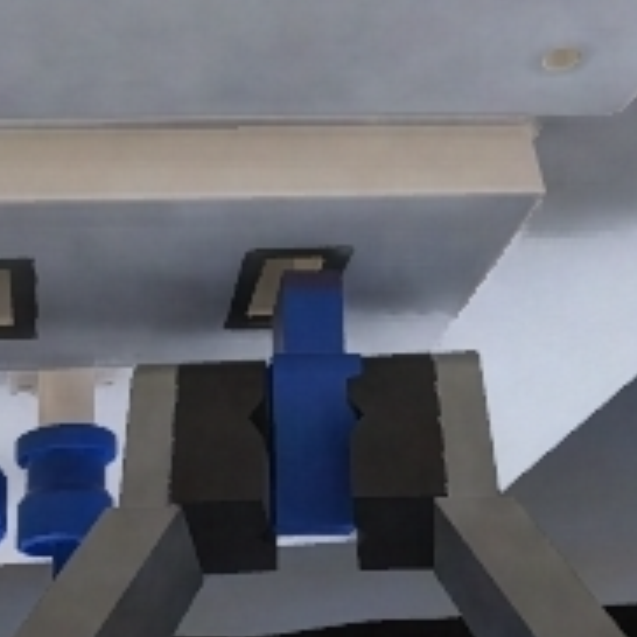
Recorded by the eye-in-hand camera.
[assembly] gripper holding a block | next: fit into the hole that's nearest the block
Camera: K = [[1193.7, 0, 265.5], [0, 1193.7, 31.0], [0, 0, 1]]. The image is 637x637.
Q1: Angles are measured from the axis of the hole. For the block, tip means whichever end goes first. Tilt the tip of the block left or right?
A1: Left

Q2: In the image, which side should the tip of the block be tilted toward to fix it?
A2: Left

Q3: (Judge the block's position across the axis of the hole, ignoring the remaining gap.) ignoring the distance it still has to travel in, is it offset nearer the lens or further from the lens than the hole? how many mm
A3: nearer the lens, 2 mm

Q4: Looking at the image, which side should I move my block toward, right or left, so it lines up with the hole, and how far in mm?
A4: Left, 2 mm

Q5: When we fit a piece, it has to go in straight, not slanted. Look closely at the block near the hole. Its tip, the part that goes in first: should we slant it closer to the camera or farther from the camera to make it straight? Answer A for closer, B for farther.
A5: B
